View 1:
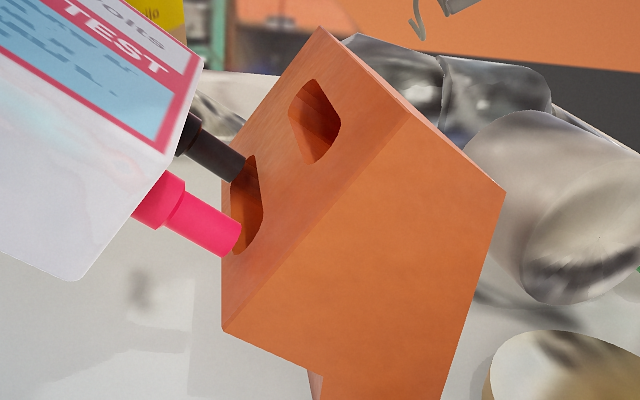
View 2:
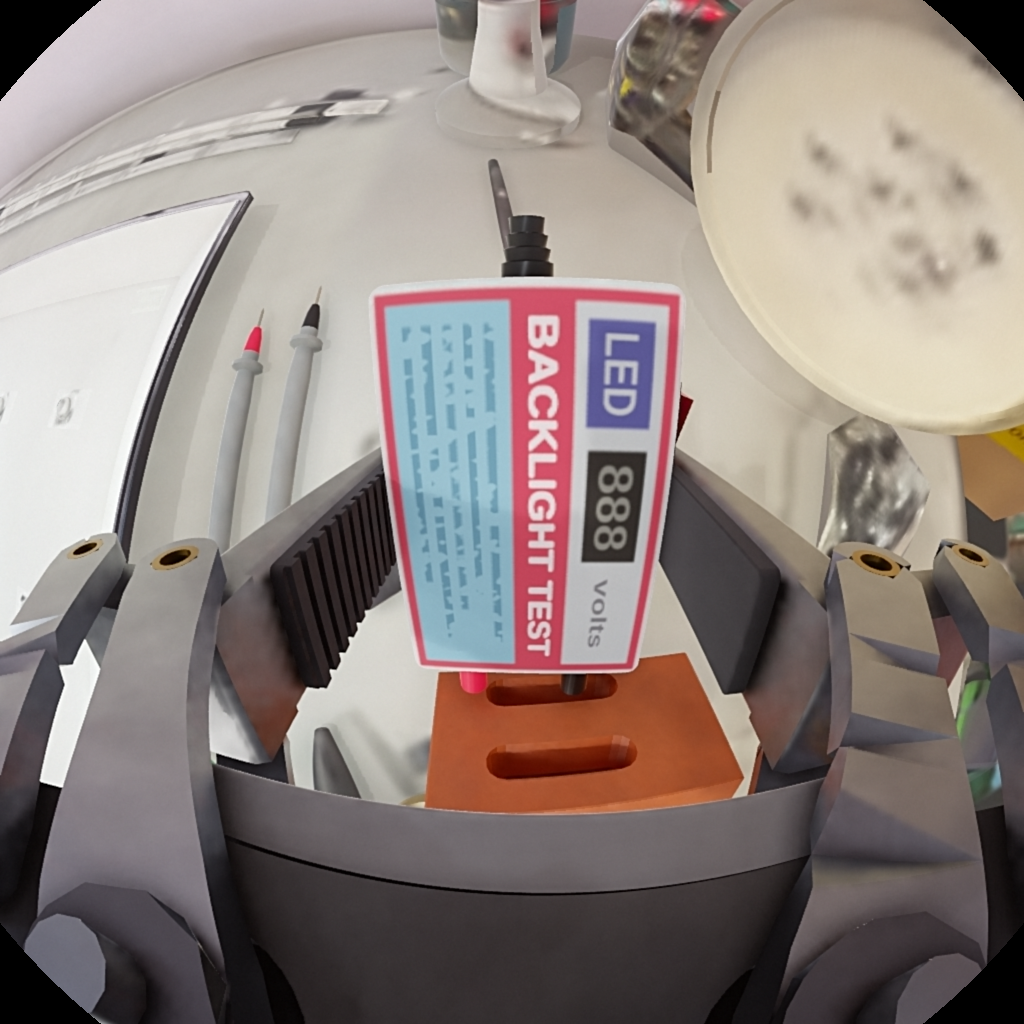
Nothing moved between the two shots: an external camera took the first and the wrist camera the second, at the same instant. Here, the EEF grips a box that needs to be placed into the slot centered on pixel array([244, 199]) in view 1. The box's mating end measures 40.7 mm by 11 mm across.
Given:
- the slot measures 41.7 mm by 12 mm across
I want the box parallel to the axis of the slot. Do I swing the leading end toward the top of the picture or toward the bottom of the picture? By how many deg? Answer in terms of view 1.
1 degree up
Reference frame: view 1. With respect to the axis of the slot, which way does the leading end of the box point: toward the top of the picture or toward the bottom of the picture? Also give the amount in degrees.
1 degree down
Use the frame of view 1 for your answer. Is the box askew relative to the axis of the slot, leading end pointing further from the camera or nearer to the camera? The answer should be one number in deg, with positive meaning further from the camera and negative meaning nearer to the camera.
-1
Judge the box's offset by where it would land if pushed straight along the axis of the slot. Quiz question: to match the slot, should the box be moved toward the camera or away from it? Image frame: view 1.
Away from it
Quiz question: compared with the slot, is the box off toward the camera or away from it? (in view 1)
Toward it
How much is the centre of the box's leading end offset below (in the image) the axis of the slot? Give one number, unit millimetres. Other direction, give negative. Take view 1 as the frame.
1.7
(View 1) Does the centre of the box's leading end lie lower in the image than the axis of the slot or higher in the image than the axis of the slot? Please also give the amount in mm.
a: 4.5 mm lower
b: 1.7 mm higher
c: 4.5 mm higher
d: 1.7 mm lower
d
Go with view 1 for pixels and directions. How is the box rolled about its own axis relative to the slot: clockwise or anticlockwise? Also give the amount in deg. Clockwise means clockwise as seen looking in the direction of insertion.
5 degrees clockwise
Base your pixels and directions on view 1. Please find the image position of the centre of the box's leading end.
(233, 201)
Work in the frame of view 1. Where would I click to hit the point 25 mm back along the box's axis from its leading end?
(134, 139)
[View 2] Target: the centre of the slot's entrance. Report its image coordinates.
(552, 689)
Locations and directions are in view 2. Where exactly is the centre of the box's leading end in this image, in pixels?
(523, 685)
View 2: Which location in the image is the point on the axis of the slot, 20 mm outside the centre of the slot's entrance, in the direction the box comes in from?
(553, 642)
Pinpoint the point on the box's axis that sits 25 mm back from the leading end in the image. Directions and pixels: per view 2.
(523, 623)
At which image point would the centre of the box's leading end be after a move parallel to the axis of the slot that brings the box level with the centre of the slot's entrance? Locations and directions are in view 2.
(523, 695)
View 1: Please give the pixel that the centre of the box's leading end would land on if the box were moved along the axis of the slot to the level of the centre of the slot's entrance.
(251, 211)
